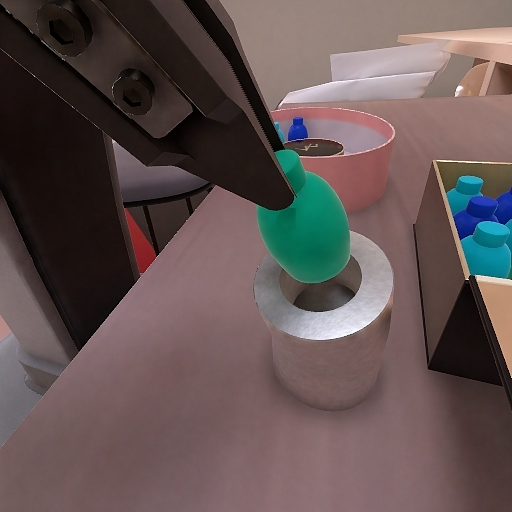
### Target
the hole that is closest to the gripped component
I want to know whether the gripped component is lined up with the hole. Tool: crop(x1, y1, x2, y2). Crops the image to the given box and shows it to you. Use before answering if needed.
crop(250, 160, 410, 320)
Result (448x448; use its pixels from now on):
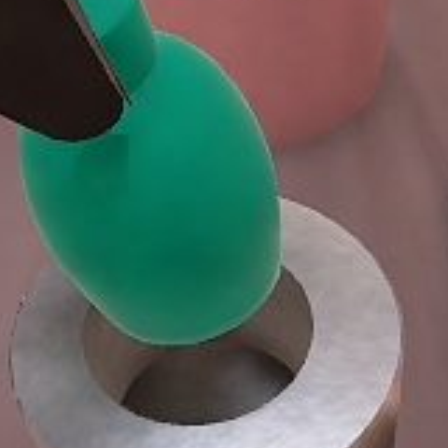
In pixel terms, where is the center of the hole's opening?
(193, 325)
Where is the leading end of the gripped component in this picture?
(190, 273)
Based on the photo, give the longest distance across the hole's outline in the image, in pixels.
232 px
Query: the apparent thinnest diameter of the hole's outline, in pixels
185 px
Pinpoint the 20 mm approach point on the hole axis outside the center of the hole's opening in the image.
(171, 219)
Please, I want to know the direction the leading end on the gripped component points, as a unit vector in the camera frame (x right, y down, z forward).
[0.42, 0.61, 0.67]
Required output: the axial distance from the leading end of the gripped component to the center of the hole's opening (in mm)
4.5 mm
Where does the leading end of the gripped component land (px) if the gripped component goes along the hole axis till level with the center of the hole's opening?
(194, 295)
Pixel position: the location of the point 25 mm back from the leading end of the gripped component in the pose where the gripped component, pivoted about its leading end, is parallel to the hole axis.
(161, 125)
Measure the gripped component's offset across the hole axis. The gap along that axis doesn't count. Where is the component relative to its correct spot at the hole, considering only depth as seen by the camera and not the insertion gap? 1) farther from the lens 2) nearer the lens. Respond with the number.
1
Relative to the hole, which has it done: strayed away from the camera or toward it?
away
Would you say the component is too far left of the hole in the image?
No
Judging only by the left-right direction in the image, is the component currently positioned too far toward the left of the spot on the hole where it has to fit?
No
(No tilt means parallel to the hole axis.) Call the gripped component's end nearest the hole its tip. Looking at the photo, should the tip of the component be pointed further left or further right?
It should be pointed further left.
